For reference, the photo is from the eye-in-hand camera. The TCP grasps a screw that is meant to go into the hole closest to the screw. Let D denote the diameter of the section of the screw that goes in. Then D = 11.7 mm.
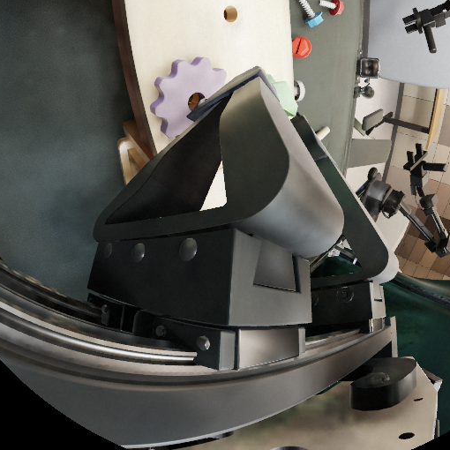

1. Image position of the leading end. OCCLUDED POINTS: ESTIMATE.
(204, 107)
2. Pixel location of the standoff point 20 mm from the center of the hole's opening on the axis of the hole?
(215, 110)
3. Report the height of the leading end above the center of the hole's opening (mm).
2
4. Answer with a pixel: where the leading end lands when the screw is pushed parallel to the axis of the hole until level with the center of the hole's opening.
(202, 106)
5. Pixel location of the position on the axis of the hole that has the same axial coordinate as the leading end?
(198, 103)
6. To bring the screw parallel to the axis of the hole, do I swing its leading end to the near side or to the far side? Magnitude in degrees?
4° to the near side
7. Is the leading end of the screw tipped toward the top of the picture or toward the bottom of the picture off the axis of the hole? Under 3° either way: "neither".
down
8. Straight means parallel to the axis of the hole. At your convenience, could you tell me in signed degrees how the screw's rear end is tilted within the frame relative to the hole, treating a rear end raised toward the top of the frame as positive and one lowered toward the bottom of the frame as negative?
+11°
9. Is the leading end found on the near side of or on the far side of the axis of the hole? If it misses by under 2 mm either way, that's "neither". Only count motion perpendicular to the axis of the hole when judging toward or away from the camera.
far side
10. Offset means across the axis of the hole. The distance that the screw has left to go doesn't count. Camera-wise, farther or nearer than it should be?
Farther
